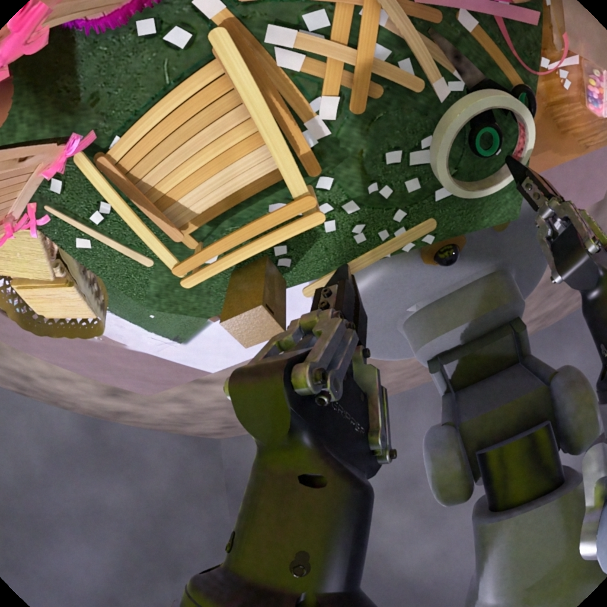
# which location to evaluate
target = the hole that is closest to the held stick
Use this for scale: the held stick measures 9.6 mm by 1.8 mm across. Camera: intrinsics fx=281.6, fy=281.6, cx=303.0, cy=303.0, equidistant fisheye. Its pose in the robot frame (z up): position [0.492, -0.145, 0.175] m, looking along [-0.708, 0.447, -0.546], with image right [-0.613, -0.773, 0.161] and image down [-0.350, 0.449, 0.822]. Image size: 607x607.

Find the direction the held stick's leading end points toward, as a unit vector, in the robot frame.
[0.27, 0.94, 0.18]
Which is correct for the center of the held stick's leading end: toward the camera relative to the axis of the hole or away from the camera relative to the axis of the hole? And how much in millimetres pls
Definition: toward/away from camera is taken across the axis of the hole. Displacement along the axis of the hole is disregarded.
away, 1.9 mm
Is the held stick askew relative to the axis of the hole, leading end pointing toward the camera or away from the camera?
toward
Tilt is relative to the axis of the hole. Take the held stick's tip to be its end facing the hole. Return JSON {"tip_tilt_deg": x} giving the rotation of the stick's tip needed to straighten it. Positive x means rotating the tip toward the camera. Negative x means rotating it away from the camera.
{"tip_tilt_deg": -9}
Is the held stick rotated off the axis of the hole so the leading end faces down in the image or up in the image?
down
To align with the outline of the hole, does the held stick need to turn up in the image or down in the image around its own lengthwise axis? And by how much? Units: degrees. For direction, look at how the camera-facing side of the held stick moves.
Hard to tell from this view: probably between 17° up and 17° down. A closer look or another angle would help.
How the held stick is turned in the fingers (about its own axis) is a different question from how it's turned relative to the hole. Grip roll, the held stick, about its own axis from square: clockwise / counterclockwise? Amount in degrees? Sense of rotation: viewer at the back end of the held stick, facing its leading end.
Unclear from this view: probably between 13° clockwise and 21° counterclockwise. A closer look or another angle would help.
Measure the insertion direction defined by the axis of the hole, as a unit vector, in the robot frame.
[0.21, 0.98, 0.00]
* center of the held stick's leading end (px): (303, 294)
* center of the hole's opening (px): (269, 309)
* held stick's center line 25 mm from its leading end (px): (334, 277)
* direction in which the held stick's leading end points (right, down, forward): [-0.87, 0.48, 0.13]
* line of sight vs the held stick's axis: 83°
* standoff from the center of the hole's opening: 26.6 mm
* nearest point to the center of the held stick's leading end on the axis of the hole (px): (302, 295)
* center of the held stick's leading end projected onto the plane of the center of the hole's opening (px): (270, 308)
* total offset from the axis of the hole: 1.9 mm
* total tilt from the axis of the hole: 11°
